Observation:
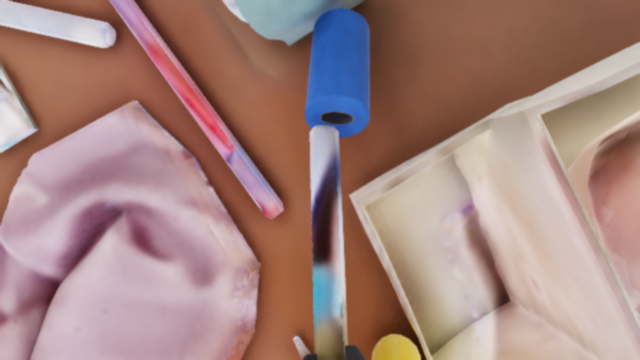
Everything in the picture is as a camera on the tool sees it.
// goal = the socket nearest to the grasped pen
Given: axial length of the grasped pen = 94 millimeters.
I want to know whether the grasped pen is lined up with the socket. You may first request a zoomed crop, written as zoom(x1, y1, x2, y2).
zoom(260, 80, 410, 230)
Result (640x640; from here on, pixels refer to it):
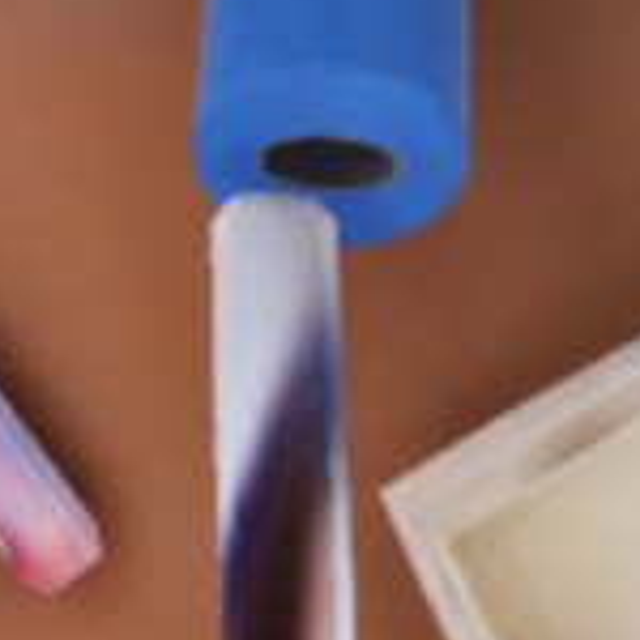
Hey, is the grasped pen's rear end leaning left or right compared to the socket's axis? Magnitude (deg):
right, 5 degrees
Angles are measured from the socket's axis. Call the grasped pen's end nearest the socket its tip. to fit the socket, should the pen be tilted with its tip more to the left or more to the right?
right
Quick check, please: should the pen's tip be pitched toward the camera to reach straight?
No
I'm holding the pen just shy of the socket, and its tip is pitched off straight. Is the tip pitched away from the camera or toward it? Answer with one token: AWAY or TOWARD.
TOWARD
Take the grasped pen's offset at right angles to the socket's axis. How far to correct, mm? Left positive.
-4 mm
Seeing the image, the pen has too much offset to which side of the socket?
The left
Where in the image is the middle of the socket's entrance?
[329, 163]
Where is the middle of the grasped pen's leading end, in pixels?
[272, 201]
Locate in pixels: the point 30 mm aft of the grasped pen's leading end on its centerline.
[284, 601]
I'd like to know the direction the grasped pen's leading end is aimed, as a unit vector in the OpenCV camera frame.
[-0.02, -0.94, 0.33]
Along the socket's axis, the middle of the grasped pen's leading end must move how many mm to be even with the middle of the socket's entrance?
3 mm
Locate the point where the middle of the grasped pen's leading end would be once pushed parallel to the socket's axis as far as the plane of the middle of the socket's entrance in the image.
[274, 165]
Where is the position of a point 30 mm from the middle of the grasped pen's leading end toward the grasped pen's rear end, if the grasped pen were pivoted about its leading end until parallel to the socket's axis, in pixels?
[247, 567]
